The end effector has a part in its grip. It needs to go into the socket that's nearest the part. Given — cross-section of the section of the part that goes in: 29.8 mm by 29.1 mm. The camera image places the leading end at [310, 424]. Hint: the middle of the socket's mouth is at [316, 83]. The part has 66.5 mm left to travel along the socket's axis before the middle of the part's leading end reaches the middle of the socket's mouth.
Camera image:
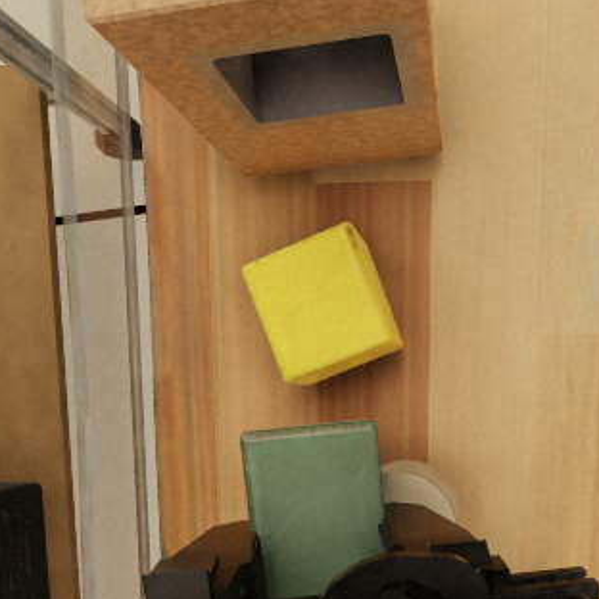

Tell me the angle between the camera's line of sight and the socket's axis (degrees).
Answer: 68 degrees
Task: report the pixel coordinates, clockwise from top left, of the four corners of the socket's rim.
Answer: [209, 59], [390, 32], [405, 103], [258, 123]
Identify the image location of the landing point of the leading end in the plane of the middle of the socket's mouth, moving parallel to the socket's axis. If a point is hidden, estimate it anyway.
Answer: [281, 119]
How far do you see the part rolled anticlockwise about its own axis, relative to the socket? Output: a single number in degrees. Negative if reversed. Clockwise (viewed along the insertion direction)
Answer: -9
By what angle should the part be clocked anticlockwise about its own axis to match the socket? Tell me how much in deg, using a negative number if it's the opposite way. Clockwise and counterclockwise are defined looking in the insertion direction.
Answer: 9
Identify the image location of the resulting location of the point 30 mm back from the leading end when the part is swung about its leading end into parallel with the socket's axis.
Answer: [323, 551]
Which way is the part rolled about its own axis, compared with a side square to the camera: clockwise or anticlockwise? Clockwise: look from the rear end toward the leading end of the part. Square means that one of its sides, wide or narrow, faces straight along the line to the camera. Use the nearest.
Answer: Anticlockwise
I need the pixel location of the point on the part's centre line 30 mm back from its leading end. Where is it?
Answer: [324, 551]
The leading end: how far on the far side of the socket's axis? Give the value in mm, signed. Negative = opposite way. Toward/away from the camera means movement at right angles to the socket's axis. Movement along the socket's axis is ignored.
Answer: 17.0
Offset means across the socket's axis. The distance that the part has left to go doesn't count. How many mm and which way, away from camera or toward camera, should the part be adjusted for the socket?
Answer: 17.0 mm toward the camera.
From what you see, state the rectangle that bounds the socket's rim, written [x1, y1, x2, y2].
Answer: [209, 32, 405, 123]
